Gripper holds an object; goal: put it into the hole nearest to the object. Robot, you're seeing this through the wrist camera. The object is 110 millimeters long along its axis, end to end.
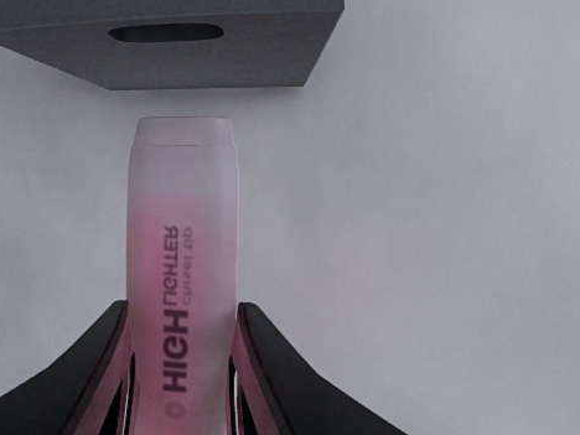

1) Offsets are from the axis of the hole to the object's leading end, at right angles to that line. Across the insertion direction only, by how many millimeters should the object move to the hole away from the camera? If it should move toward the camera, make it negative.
+2 mm
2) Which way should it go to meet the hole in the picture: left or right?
Left
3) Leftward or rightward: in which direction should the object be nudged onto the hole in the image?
Leftward
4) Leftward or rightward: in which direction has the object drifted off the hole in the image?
Rightward
